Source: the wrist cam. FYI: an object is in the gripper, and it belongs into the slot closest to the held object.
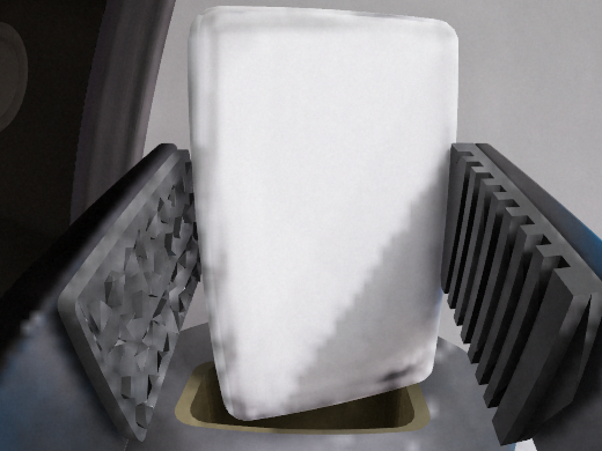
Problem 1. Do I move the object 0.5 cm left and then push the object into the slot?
No. Tilt the object's tail end 6° to the far side, pivoting on its leading end. Turn it 19° clockwise, as seen from its tail end. Then make that move, and push it straight in.
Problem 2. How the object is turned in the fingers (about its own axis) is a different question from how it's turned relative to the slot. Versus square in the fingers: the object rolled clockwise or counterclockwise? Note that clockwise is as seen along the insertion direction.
Counterclockwise
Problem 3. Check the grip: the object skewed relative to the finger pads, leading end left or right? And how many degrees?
0°
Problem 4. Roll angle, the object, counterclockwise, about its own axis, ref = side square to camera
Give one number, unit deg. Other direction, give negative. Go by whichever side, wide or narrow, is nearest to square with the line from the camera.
19
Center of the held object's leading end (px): (325, 383)
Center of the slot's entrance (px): (301, 396)
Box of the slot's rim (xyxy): [183, 363, 418, 425]
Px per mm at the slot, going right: 4.8
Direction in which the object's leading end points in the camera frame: [0.00, 0.98, 0.20]
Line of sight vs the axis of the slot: 53°
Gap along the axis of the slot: 0.4 cm
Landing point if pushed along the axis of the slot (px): (325, 396)
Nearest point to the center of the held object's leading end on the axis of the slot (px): (301, 383)
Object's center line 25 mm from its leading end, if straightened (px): (326, 271)
